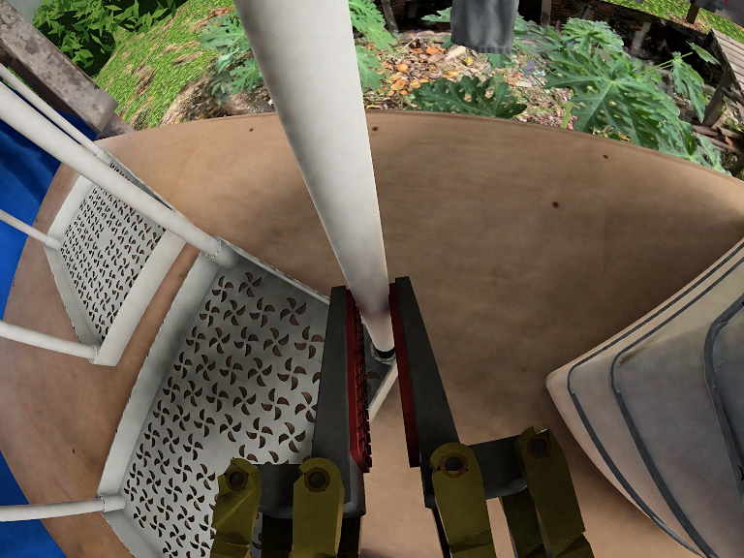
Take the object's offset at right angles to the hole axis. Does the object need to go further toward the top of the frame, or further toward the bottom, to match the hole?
Further toward the bottom

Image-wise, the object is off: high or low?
High

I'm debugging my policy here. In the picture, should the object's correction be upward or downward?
Downward

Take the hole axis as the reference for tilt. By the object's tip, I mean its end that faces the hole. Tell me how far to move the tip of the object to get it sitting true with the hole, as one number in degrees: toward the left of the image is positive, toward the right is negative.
-9.0°

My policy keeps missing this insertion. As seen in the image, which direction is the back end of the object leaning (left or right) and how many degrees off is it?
Right, 9.0 degrees

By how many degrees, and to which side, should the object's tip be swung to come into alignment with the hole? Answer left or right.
9.0 degrees, right

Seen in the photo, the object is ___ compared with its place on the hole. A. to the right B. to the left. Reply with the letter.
A

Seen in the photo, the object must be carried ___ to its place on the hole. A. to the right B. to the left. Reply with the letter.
B

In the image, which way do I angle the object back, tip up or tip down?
Tip up
